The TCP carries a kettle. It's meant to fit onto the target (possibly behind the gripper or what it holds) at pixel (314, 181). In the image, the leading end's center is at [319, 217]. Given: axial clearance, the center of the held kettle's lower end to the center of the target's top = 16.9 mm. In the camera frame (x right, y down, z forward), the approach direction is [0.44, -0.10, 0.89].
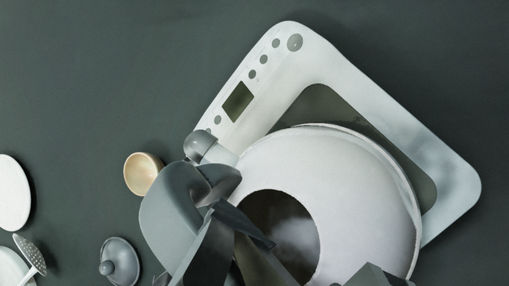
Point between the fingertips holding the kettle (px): [207, 225]
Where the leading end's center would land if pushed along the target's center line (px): [326, 211]
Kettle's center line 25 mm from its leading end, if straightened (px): [307, 229]

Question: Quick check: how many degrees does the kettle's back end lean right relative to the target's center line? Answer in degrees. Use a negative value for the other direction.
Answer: -5

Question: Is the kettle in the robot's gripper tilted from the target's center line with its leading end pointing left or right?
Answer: Right

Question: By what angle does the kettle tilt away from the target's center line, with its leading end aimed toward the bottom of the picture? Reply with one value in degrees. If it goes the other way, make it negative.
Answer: +6

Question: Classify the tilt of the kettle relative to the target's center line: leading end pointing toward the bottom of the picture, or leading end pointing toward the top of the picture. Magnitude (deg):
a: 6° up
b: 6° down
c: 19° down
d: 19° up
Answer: b

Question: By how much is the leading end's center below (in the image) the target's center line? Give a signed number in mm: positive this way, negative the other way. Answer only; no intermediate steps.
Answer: +20
